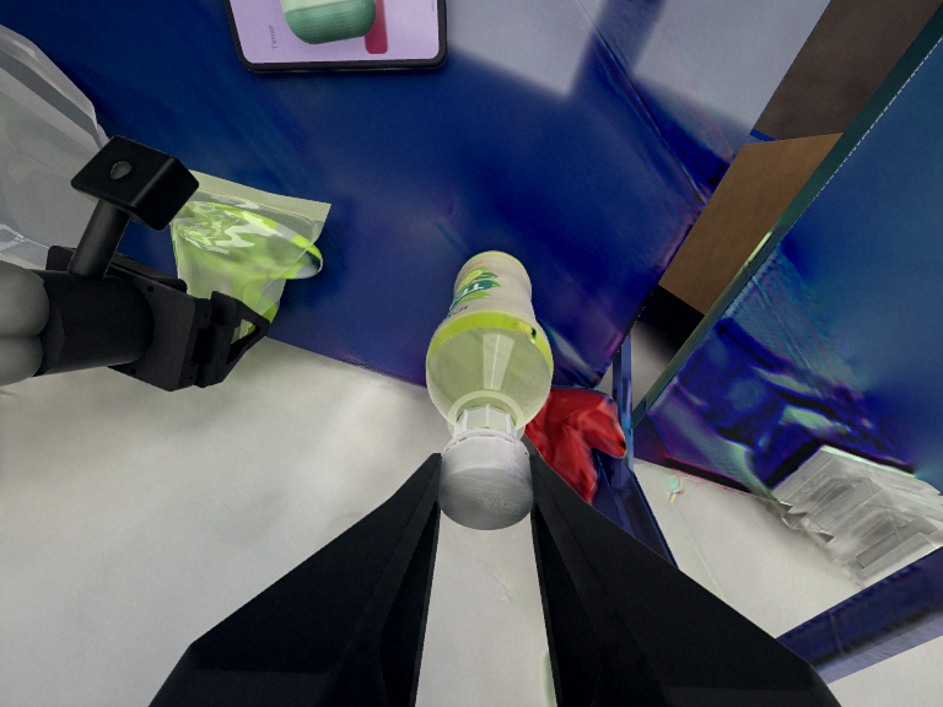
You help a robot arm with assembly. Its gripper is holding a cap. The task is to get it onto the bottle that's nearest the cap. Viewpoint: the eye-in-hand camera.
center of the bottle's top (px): (485, 449)
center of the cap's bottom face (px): (485, 462)
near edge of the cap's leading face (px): (486, 428)
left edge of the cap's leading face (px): (441, 460)
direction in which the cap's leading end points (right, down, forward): [0.05, -0.48, 0.88]
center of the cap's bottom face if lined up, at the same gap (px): (484, 465)
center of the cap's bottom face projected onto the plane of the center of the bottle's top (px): (486, 445)
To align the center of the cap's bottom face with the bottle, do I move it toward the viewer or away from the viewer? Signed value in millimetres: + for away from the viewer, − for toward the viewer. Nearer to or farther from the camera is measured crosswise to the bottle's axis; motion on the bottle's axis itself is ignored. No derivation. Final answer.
1.9
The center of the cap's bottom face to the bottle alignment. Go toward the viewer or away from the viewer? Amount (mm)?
1.9 mm away
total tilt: 1 degree
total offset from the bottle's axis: 1.9 mm
